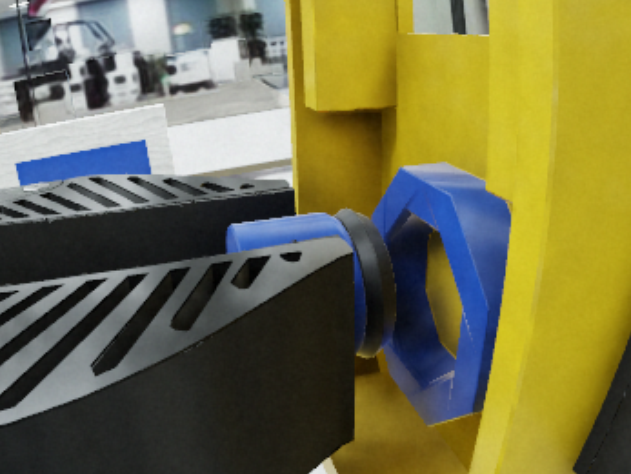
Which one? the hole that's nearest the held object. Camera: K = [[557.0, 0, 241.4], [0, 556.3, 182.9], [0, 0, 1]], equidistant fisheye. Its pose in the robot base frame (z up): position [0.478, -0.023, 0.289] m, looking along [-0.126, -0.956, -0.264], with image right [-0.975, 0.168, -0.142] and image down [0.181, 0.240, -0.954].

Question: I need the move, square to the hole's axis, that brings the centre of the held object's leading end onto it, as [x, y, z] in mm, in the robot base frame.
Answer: [0.2, 4.2, -2.3]
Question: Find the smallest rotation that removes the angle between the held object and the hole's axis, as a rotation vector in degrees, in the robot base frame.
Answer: [0, -2, 0]
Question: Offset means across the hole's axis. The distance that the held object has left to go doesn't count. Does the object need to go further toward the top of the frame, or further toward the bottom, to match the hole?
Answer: Further toward the bottom
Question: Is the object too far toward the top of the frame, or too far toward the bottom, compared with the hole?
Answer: Too far toward the top
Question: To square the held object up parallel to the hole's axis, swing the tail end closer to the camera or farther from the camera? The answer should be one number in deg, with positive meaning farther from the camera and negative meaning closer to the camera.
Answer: -1
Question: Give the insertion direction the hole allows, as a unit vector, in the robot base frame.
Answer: [-1.00, 0.00, -0.09]
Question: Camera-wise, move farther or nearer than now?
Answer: Nearer
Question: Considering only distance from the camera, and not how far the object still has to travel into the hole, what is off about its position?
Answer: It is too far from the camera
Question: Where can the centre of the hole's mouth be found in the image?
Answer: (416, 300)
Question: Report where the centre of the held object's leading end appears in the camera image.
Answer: (370, 280)
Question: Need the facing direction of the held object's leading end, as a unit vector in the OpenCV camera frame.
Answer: [0.98, -0.12, 0.13]
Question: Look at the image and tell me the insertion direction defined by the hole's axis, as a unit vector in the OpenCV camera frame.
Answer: [0.98, -0.10, 0.15]
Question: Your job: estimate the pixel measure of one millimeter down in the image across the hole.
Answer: 6.9
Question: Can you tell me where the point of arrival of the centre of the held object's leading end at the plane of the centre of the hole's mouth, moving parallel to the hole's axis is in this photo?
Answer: (404, 275)
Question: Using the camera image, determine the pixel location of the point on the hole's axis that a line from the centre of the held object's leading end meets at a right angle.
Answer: (381, 307)
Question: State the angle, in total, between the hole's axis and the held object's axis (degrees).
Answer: 2°
